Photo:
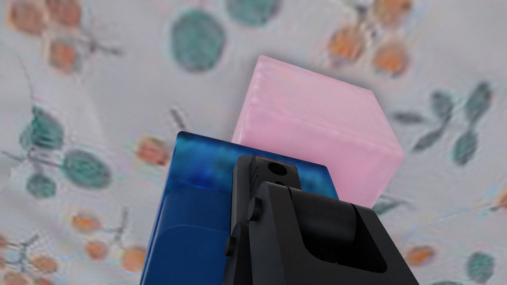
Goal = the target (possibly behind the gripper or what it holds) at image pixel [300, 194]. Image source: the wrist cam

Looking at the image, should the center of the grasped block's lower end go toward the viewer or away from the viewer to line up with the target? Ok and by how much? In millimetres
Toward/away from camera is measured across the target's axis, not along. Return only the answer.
0.3 mm away
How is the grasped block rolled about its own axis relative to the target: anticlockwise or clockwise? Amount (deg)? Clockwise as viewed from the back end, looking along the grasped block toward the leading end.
1.5 degrees clockwise
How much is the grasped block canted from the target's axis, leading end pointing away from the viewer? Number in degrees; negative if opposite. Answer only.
+0.5
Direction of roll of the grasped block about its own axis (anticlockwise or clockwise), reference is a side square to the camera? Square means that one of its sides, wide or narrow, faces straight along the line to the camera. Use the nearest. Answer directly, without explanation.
Clockwise
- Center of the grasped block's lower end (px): (233, 206)
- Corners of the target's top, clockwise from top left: (250, 107), (408, 155), (339, 261), (210, 226)
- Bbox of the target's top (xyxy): [210, 107, 408, 261]
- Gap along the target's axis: 11.0 mm
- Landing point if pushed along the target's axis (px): (236, 190)
